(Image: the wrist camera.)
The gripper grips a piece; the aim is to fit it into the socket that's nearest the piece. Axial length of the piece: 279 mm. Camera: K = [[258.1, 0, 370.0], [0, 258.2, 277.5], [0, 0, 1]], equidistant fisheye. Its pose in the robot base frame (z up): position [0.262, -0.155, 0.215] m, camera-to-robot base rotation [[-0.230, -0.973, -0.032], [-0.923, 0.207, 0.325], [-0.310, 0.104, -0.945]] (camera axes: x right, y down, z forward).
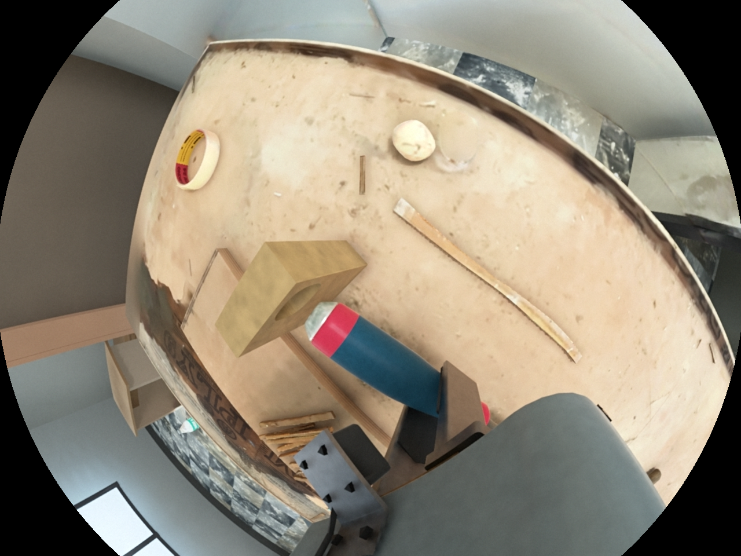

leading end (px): [311, 312]
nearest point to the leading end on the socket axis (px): [308, 315]
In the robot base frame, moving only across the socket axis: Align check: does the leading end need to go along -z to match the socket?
no
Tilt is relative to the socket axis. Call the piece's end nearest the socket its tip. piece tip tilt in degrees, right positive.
-14
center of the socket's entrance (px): [298, 302]
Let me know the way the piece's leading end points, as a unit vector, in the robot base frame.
[0.76, 0.61, 0.22]
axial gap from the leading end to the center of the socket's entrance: 11 mm
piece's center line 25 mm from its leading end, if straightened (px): [337, 343]
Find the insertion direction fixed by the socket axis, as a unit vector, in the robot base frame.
[0.87, 0.50, 0.00]
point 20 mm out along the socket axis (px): [318, 326]
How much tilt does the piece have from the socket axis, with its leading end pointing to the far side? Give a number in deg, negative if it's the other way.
-6
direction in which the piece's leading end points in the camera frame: [-0.81, -0.59, -0.03]
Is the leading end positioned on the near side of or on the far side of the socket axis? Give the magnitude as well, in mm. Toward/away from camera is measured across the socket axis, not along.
Unclear from this view: probably between 6 mm to the near side and 5 mm to the far side. A closer look or another angle would help.
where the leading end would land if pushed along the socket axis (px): [301, 299]
